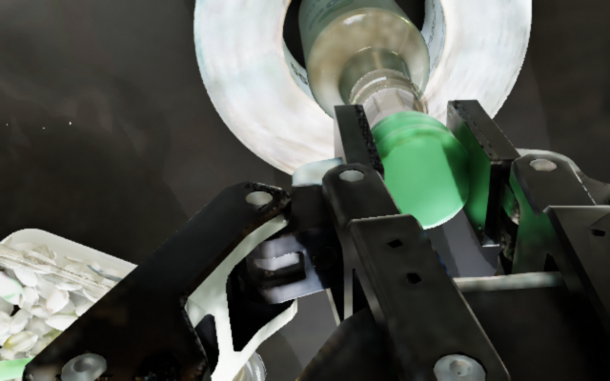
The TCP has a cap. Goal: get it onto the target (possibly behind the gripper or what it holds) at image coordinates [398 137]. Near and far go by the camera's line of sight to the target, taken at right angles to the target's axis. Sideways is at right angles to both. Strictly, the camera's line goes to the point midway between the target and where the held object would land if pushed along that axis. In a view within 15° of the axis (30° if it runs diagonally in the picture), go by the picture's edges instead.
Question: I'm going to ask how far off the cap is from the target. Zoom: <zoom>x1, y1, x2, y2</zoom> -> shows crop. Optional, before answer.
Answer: <zoom>270, 60, 480, 270</zoom>
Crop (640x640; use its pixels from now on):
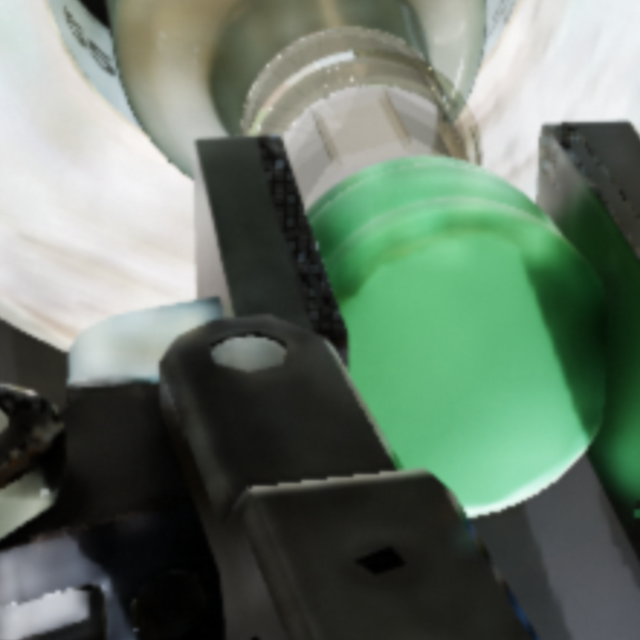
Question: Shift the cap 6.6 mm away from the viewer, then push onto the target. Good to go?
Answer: No. Swing the cap's rear end 3° to the left and 6° away from the viewer, pivoting on its leading end. Then make that move, and push it straight on.
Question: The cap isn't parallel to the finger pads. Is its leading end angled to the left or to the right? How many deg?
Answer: 0°
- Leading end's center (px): [414, 298]
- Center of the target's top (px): [391, 235]
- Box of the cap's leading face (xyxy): [268, 154, 560, 435]
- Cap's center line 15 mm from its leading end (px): [452, 359]
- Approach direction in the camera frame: [-0.05, -0.47, 0.88]
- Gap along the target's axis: 27.2 mm
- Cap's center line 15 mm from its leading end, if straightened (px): [450, 379]
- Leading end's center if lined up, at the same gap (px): [446, 359]
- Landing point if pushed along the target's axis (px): [363, 180]
